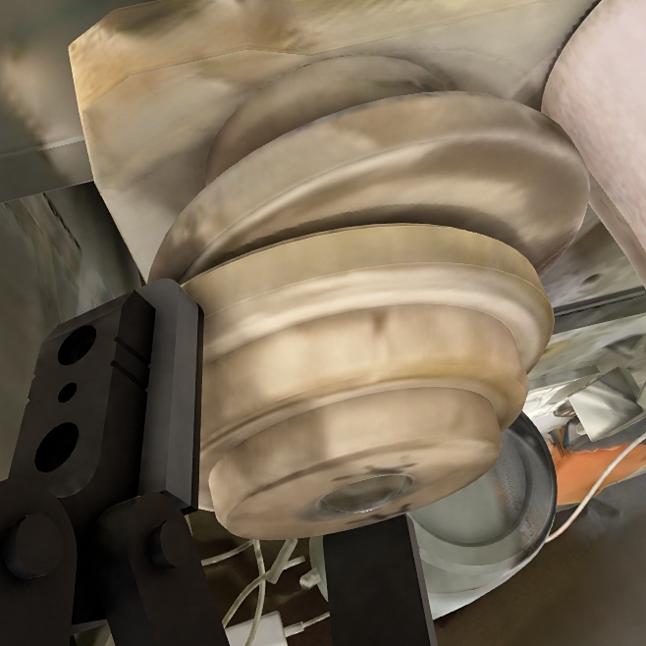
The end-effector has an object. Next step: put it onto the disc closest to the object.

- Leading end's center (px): [330, 354]
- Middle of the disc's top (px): [381, 290]
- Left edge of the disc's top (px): [171, 365]
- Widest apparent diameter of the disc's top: 454 px
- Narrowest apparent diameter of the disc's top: 203 px
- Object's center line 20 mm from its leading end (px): [351, 438]
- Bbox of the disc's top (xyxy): [158, 137, 589, 388]
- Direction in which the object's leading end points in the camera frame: [-0.24, -0.82, 0.51]
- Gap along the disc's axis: 5.1 mm
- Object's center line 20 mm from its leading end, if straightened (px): [357, 438]
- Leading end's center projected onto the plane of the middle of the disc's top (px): [323, 334]
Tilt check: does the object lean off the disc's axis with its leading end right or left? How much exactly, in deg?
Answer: 3° right
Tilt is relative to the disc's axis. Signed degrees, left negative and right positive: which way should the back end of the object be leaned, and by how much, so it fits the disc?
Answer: +3°
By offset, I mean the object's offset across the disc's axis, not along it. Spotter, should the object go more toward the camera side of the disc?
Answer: Yes
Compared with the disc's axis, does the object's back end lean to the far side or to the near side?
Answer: Near side
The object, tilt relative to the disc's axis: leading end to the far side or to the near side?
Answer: Far side
